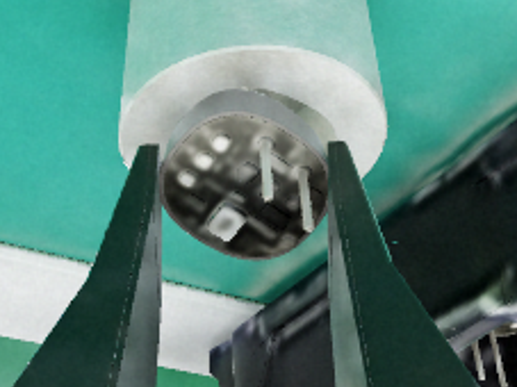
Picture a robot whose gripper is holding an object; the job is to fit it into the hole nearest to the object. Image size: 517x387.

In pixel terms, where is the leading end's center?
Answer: (246, 156)

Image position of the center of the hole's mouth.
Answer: (254, 141)

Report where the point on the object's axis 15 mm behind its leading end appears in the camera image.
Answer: (246, 204)

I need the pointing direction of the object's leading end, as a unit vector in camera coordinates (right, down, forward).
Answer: [-0.09, -0.30, 0.95]

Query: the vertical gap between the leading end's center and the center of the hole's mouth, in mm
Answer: 5

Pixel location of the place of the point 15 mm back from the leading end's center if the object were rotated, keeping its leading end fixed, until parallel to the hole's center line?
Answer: (248, 232)

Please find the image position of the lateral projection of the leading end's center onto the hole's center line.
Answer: (255, 164)

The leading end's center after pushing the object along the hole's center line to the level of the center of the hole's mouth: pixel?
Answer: (245, 132)

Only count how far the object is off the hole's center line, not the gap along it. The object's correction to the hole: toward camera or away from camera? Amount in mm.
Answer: Away from camera, 3 mm.

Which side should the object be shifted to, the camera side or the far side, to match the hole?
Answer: The far side, 3 mm.

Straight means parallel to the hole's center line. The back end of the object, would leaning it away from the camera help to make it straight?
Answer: Yes

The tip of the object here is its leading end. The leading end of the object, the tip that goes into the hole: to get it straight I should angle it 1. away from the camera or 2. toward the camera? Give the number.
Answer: 2

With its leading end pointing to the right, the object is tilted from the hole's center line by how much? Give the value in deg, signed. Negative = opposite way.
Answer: 0.4

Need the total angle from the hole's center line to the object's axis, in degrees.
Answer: 22.8
